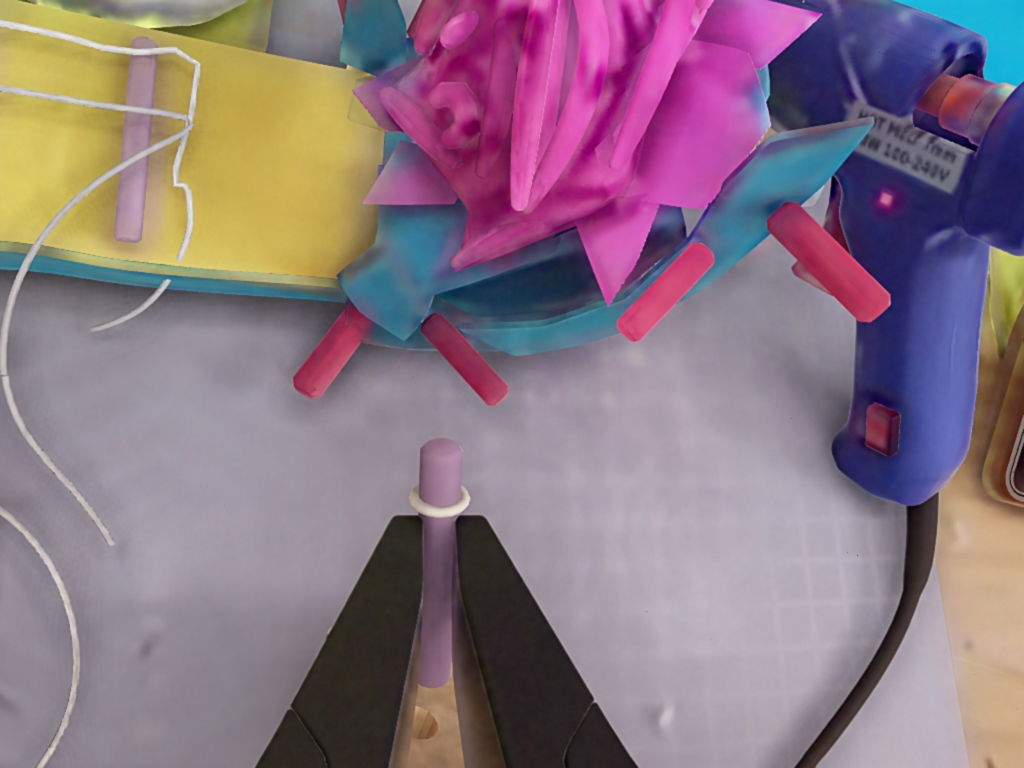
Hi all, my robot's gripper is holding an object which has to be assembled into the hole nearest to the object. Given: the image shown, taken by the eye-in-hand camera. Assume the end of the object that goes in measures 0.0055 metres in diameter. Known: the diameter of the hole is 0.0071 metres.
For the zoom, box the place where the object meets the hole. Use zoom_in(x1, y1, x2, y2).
zoom_in(300, 468, 600, 768)
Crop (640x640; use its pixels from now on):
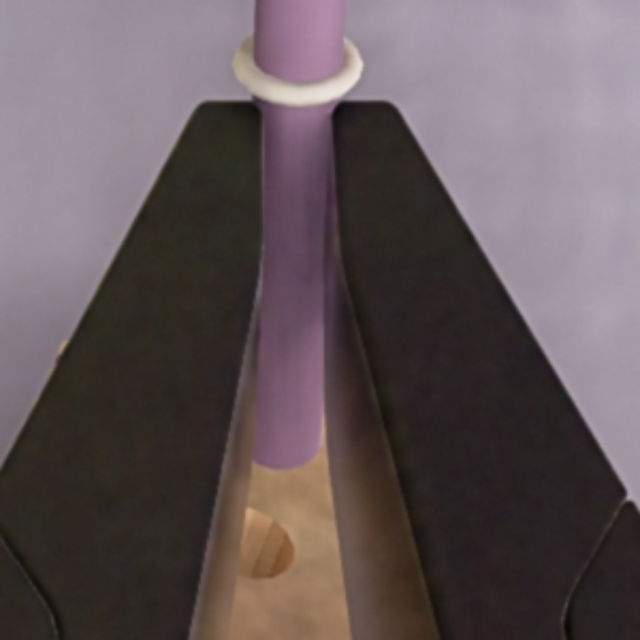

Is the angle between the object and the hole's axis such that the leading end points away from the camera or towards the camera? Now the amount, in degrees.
12° away

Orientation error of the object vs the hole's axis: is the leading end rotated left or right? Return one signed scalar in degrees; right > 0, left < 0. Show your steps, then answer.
Leading end at (281, 448)
30 mm back along its center line: (296, 90)
If it were straight, that would be at (427, 77)
The difference has a component of 114.7 px left
At about 15.67 px/mm, that's 114.7 / 15.67 = 7.3 mm
Its tail end leans asin(7.3 / 30) = 14° that way, so its leading end points right
Final answer: +14

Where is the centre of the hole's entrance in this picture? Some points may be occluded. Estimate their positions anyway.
(245, 541)

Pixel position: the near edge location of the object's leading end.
(271, 478)

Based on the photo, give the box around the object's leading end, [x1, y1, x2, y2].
[241, 419, 321, 478]

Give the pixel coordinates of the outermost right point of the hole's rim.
(293, 561)

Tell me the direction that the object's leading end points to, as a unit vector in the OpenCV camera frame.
[-0.07, 0.89, 0.44]

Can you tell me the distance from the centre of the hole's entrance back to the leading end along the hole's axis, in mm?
8.4

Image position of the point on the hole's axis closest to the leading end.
(283, 446)

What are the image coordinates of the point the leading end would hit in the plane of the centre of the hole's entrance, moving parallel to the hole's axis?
(244, 543)

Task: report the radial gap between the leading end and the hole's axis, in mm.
0.3
